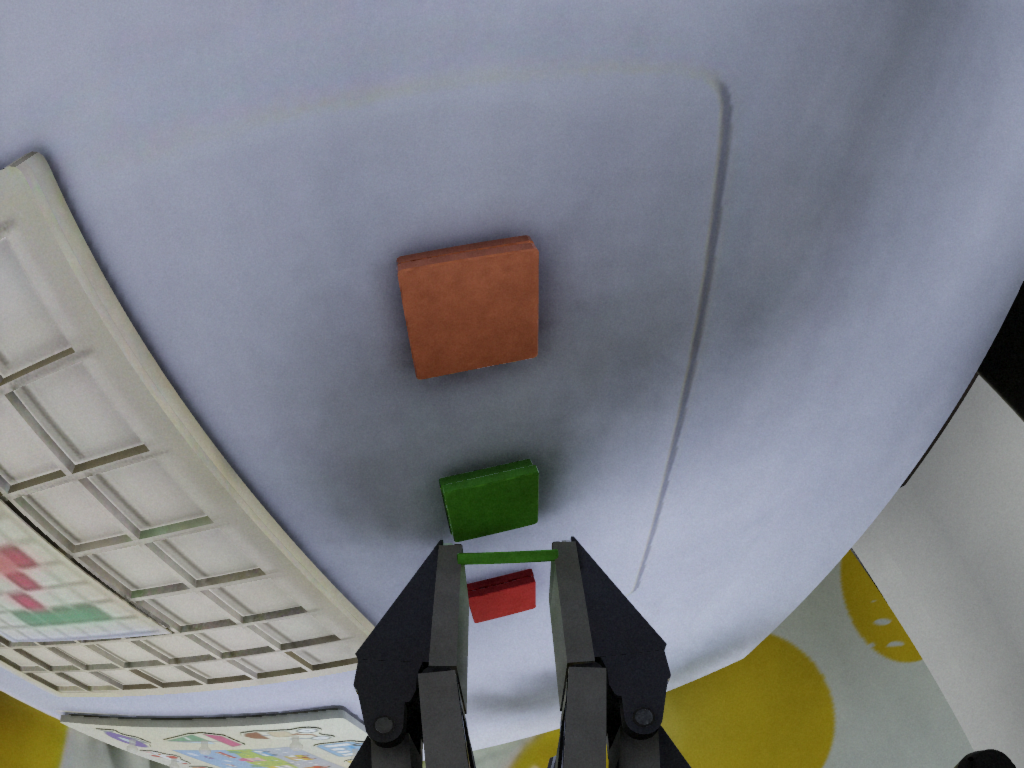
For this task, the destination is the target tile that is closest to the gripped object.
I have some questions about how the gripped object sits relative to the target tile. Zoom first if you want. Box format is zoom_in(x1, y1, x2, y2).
zoom_in(410, 440, 630, 660)
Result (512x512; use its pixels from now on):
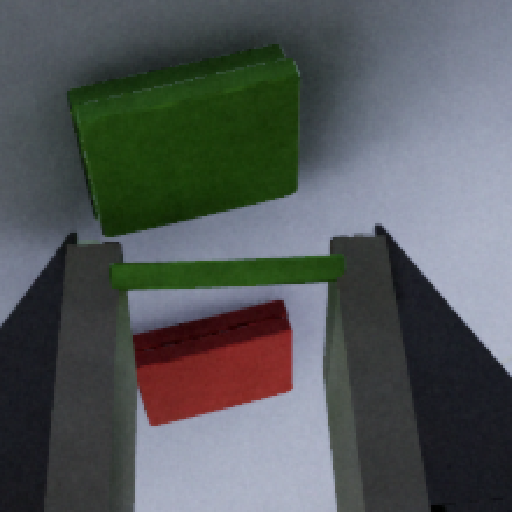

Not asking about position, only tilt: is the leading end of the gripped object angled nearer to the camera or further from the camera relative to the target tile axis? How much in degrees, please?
Nearer, 28°

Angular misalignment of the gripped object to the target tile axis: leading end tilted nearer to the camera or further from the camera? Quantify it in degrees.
Nearer, 28°

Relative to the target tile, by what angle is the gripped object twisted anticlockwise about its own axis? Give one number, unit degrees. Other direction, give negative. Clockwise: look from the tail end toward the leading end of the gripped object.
1

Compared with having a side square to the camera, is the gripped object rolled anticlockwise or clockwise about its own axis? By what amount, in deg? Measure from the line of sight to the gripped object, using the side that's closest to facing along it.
Clockwise, 2°

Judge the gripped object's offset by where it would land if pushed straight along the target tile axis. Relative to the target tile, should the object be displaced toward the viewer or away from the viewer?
Toward the viewer

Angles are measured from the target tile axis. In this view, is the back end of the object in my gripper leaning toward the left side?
Yes

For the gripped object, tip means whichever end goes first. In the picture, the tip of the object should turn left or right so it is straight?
left

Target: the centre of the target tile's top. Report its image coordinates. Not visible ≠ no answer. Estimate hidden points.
(197,163)

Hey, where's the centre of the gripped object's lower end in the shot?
(224,261)

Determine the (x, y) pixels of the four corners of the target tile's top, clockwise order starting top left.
(77,123), (302,73), (299,195), (103,241)

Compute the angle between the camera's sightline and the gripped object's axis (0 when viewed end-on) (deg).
89°

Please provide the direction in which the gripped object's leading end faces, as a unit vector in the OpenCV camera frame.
[-0.04, -0.94, 0.33]

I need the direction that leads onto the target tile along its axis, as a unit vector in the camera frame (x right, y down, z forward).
[-0.26, -0.65, 0.72]

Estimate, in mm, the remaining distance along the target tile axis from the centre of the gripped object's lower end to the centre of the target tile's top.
10.8 mm

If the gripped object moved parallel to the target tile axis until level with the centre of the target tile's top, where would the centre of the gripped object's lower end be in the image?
(202,187)
